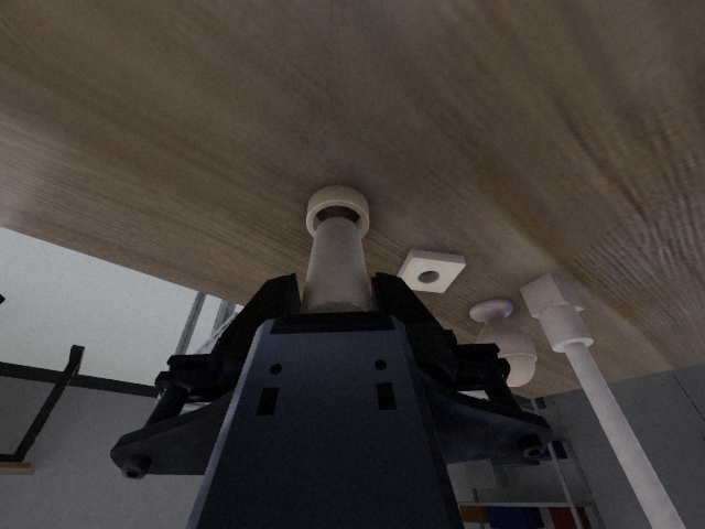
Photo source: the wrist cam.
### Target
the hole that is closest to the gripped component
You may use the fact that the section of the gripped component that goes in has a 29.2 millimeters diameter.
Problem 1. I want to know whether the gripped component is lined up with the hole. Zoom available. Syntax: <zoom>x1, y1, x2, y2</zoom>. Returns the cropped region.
<zoom>220, 90, 490, 360</zoom>
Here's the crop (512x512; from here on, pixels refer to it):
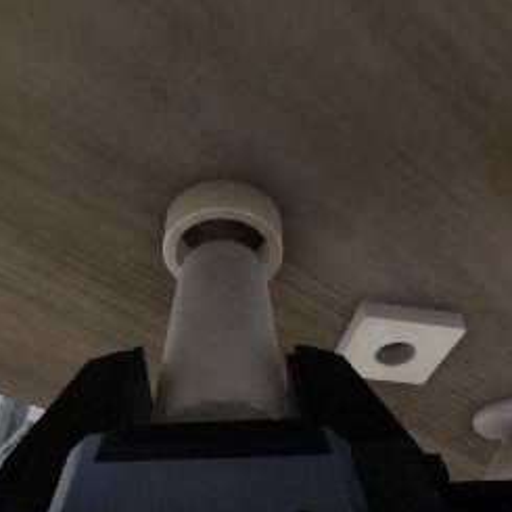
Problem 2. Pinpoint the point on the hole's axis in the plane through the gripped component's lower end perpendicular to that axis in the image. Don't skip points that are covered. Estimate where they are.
(222, 275)
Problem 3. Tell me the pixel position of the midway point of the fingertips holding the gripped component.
(220, 386)
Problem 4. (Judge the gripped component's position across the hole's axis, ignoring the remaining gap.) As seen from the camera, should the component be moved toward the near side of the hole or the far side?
near
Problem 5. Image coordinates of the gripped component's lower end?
(222, 281)
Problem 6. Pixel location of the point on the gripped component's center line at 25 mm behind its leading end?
(222, 313)
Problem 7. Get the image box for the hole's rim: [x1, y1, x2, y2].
[174, 219, 270, 289]
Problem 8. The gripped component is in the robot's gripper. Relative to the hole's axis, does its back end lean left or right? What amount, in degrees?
1 degree right
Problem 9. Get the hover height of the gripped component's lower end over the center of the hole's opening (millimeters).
9.0
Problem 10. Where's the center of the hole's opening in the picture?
(223, 256)
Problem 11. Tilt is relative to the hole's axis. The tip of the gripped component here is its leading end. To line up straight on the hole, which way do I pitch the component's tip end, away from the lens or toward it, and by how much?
Toward the lens, 24°
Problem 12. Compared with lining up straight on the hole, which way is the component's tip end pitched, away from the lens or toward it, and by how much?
Away from the lens, 24°
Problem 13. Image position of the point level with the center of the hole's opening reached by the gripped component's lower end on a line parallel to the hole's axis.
(223, 262)
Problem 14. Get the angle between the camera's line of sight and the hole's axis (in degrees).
44
